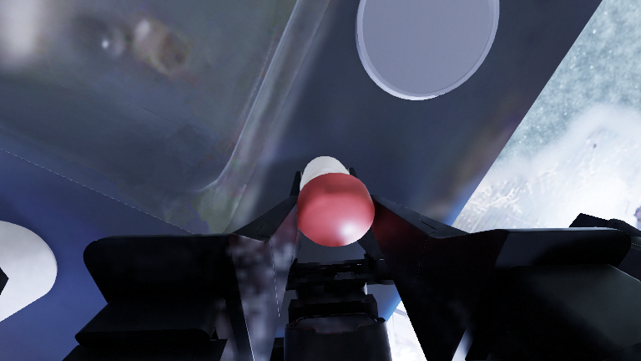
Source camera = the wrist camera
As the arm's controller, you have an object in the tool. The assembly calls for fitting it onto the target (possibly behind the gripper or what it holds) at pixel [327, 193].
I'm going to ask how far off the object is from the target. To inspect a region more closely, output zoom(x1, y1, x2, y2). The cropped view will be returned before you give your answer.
zoom(290, 140, 420, 270)
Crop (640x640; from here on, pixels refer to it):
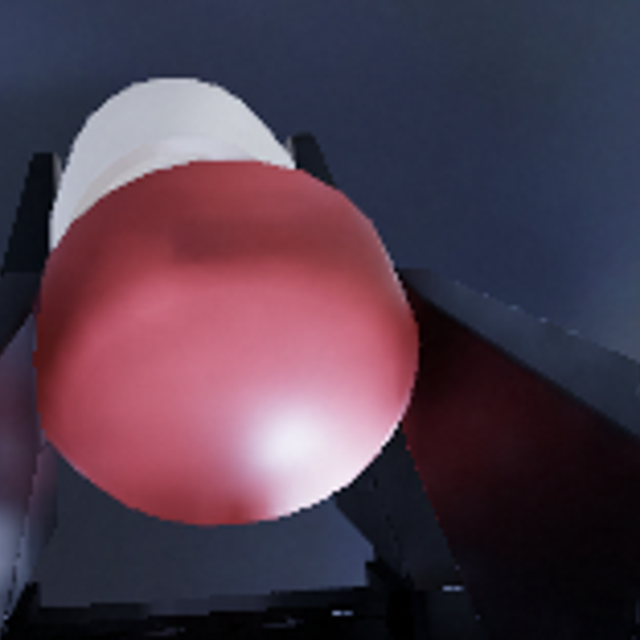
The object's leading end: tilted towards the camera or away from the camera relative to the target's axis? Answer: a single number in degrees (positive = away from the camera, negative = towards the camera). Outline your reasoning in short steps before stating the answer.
If it were straight, the object would be seen about 19° from end-on
It's seen about 41° from end-on
Its back end leans 41 - 19 = 22° away from the camera, so its leading end points towards the camera
So: -22
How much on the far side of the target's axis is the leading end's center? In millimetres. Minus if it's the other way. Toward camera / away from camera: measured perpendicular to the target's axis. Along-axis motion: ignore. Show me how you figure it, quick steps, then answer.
Leading end at (215, 311), target at (187, 262)
Gap along the axis ≈ 16.8 mm
Pushed straight on, it lands at (205, 272)
Its miss has a component of 13.3 px away from the camera
Scale that way ≈ 7.15 px/mm
Offset = 13.3 / 7.15 = 1.9 mm
So: 1.9
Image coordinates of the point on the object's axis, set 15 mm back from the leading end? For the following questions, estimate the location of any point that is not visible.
(229, 404)
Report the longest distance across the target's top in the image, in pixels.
252 px
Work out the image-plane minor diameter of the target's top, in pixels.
240 px
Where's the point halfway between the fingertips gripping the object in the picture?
(197, 311)
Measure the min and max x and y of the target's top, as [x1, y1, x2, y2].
[63, 138, 310, 379]
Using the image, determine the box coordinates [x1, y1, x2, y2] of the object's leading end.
[37, 159, 392, 434]
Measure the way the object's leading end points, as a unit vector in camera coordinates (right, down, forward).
[-0.04, -0.55, 0.83]
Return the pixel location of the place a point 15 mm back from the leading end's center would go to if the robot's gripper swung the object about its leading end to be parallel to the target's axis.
(226, 357)
